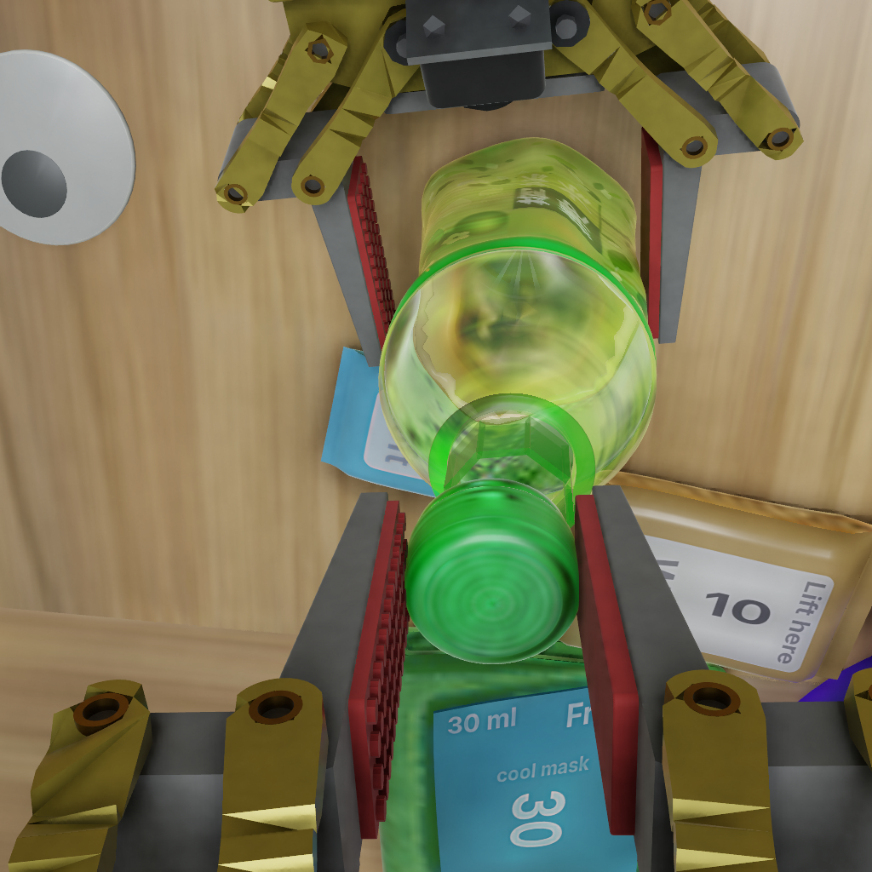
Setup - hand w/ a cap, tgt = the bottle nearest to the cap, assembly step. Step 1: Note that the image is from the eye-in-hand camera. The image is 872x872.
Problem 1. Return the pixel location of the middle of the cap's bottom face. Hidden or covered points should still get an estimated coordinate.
(491, 543)
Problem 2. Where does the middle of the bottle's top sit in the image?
(509, 505)
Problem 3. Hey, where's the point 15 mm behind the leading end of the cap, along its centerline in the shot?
(492, 595)
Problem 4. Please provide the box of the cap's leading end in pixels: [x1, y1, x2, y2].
[413, 477, 569, 605]
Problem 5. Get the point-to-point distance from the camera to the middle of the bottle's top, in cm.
18.7 cm
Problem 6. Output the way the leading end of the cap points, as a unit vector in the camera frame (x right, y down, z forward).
[0.03, -0.49, 0.87]
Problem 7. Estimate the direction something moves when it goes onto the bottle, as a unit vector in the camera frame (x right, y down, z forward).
[0.09, -0.43, 0.90]
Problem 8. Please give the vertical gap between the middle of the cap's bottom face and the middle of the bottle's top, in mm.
5 mm
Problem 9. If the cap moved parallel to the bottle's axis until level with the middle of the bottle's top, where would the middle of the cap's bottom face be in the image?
(492, 530)
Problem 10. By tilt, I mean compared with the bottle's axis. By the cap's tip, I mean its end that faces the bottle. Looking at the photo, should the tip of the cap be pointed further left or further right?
It should be pointed further right.
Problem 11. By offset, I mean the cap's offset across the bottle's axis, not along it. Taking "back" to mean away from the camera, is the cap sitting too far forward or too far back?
too far back
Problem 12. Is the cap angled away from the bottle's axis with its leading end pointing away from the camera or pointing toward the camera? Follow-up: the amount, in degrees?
toward, 3 degrees
